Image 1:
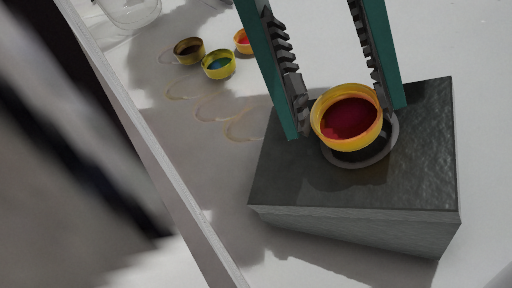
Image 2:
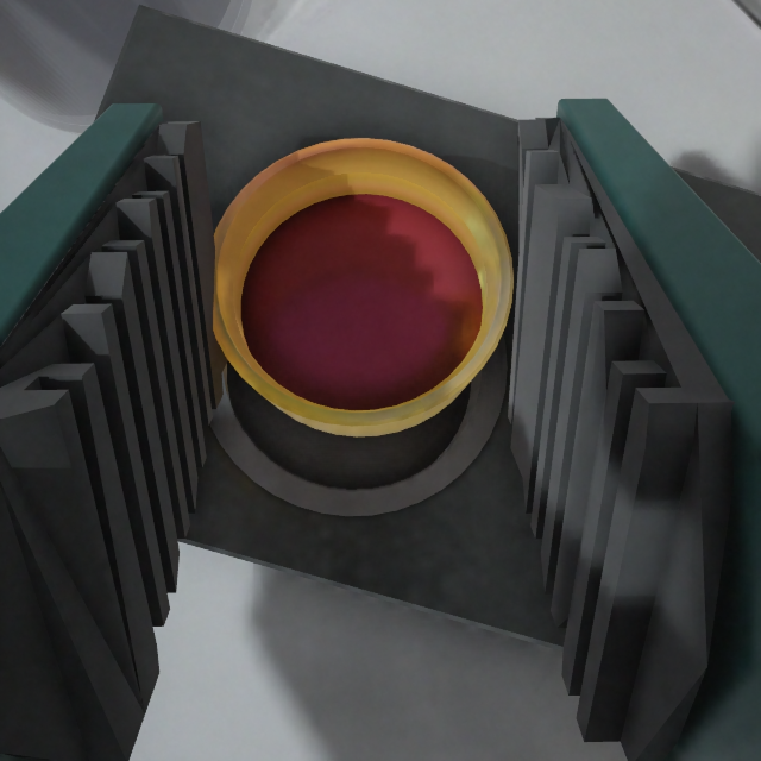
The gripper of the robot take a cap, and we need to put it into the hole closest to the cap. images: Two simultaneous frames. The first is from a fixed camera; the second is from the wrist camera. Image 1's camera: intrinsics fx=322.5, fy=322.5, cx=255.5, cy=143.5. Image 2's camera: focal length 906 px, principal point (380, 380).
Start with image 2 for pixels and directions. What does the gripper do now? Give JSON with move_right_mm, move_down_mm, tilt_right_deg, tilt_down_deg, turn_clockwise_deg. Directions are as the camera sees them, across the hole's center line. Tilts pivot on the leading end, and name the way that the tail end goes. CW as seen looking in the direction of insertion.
{"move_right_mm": -0.2, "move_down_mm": 2.2, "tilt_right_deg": 6, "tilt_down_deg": 4, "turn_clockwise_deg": 0}
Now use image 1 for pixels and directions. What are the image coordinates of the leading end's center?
(349, 125)
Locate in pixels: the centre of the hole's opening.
(357, 133)
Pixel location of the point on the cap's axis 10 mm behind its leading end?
(344, 111)
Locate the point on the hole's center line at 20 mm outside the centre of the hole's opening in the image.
(340, 106)
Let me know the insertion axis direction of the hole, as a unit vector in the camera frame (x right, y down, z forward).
[0.53, 0.50, 0.68]
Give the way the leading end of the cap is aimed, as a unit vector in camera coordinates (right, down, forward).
[0.44, 0.47, 0.76]
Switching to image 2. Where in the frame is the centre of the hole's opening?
(354, 359)
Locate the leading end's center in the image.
(362, 314)
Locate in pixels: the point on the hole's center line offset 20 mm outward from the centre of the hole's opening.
(368, 306)
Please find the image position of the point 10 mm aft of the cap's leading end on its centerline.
(358, 275)
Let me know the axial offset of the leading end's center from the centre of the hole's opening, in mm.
9.8 mm
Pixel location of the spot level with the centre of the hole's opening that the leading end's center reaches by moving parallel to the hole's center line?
(355, 339)
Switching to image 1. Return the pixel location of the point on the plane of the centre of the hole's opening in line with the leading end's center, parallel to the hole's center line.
(357, 137)
